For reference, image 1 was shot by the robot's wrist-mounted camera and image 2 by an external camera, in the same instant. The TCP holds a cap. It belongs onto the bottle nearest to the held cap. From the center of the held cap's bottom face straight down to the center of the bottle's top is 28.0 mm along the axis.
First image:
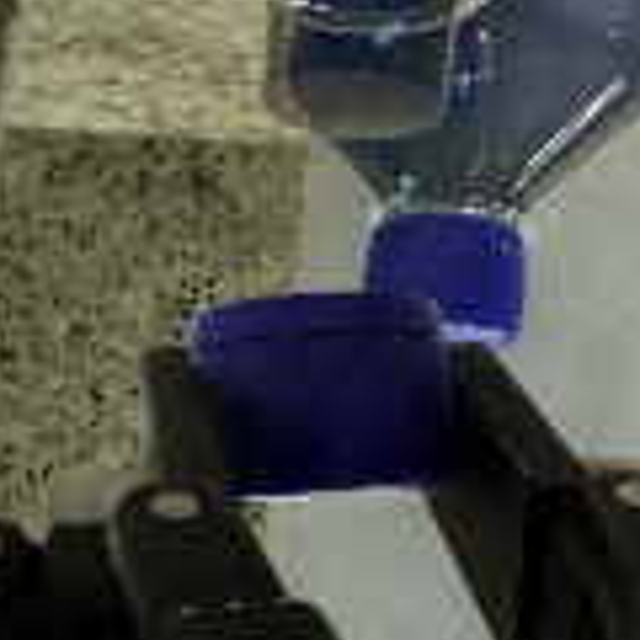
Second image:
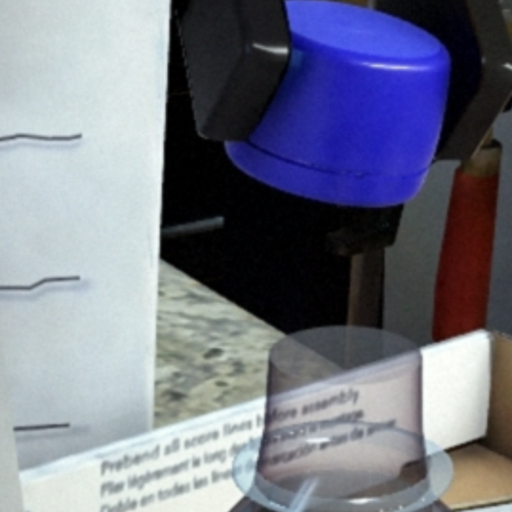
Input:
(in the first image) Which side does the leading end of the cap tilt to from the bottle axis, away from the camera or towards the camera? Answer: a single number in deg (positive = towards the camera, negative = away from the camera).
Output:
6

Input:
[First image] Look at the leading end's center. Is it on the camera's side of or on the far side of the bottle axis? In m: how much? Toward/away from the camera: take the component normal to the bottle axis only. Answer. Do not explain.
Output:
0.0037 m to the camera's side

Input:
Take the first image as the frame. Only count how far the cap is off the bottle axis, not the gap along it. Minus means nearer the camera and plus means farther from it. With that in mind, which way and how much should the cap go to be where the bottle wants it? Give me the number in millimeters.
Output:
+3.7 mm

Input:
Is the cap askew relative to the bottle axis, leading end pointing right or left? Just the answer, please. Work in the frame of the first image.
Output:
Left

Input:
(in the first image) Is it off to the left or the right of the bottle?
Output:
left

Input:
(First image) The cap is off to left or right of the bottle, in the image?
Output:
Left

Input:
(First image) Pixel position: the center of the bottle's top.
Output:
[352, 107]

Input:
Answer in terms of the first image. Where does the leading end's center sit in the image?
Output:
[311, 310]

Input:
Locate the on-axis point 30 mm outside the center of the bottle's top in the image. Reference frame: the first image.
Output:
[330, 336]

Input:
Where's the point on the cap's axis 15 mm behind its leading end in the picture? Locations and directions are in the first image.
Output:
[321, 436]

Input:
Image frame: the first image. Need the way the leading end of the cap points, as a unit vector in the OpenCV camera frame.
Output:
[-0.04, -0.98, 0.19]

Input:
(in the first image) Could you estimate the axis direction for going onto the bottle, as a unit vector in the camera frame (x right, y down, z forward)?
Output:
[0.15, -0.96, 0.26]

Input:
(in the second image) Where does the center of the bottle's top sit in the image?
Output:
[345, 354]

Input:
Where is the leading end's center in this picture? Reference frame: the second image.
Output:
[322, 170]

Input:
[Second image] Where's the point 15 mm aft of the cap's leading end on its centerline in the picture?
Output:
[344, 72]

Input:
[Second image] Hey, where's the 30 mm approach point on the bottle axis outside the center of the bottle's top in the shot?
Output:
[350, 161]

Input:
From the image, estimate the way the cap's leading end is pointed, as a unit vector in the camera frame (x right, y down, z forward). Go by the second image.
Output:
[-0.23, 0.92, 0.31]

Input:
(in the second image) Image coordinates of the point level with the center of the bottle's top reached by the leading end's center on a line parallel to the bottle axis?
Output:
[318, 348]

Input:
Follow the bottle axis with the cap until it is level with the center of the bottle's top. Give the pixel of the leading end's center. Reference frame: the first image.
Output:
[333, 94]

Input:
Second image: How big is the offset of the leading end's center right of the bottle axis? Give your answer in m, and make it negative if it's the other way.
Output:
-0.0040

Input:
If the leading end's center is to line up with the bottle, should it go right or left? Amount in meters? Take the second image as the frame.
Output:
0.0040 m right
